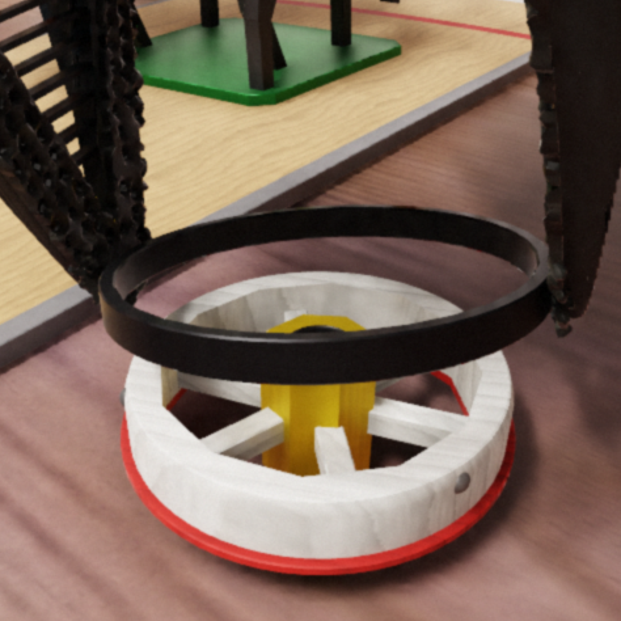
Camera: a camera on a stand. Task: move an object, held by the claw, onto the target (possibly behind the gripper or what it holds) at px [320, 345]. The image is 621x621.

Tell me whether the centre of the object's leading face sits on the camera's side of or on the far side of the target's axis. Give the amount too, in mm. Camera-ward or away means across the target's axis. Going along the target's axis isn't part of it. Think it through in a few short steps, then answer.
Bottom at (327, 291), target at (320, 345)
Gap along the axis ≈ 9.2 mm
Pushed straight on, it lands at (326, 339)
Its miss has a component of 6.7 px away from the camera
Scale that way ≈ 3.39 px/mm
Offset = 6.7 / 3.39 = 2.0 mm
Final answer: far side, 2.0 mm
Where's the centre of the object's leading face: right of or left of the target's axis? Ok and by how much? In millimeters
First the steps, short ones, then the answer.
Bottom at (327, 291), target at (320, 345)
Gap along the axis ≈ 9.2 mm
Pushed straight on, it lands at (326, 339)
Its miss has a component of 6.3 px right
Scale that way ≈ 6.03 px/mm
Offset = 6.3 / 6.03 = 1.0 mm
Final answer: right, 1.0 mm
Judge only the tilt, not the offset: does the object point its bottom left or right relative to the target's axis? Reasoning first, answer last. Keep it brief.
Bottom at (327, 291)
10 mm back along its center line: (323, 230)
If it were straight, that would be at (327, 235)
The difference has a component of 3.6 px left
At about 6.4 px/mm, that's 3.6 / 6.4 = 0.6 mm
Its tail end leans asin(0.6 / 10) = 3° that way, so its bottom points right
Final answer: right
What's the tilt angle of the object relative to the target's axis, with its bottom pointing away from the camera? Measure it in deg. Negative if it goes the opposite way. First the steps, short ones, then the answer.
If it were straight, the object would be seen about 60° from end-on
It's seen about 72° from end-on
Its tail end leans 72 - 60 = 12° away from the camera, so its bottom points towards the camera
Final answer: -12
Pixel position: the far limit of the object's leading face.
(328, 234)
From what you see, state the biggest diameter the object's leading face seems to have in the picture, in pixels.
450 px
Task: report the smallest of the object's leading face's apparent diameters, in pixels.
151 px
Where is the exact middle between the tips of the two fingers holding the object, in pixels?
(330, 298)
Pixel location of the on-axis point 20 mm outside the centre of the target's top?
(320, 236)
